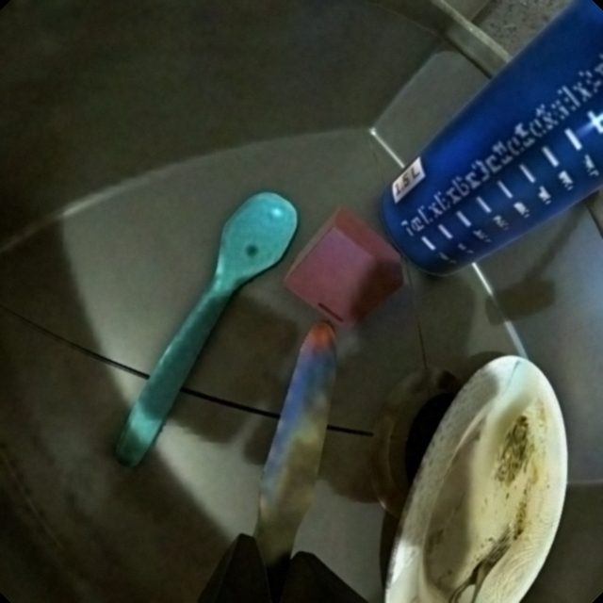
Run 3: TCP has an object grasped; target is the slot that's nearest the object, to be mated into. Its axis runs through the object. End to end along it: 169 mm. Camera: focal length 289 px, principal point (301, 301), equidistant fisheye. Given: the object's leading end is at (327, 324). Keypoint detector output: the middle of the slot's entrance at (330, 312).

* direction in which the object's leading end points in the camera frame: [0.21, -0.57, 0.79]
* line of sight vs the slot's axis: 38°
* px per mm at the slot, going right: 2.0
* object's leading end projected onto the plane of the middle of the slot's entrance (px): (331, 308)
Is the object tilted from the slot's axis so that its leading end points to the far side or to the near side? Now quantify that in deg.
0°
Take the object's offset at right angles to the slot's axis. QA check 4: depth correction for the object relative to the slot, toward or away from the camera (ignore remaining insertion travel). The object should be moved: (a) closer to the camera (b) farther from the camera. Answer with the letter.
b
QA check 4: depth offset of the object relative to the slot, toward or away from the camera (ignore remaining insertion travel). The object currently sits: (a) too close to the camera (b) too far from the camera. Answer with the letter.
a
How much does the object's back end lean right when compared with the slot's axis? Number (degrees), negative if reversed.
1
